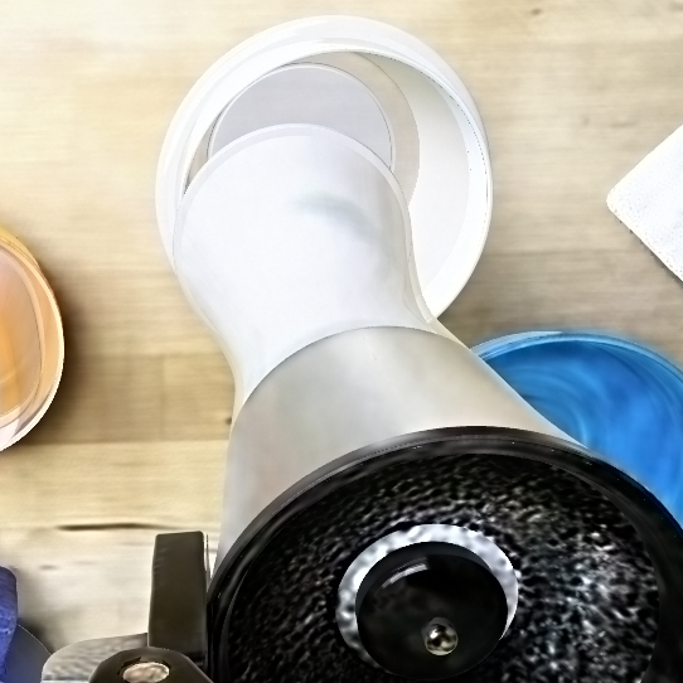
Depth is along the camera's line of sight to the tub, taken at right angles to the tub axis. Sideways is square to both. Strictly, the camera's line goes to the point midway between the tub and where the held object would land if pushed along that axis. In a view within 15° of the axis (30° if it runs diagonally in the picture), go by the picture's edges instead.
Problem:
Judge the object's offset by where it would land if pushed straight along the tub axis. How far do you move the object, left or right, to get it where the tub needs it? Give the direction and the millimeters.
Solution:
14.1 mm right

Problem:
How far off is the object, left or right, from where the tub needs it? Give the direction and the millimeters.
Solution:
14.1 mm left

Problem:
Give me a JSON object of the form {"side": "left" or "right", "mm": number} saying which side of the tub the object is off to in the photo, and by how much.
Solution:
{"side": "left", "mm": 14.1}

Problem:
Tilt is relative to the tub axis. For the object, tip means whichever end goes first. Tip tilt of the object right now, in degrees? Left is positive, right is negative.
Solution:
-1.8°
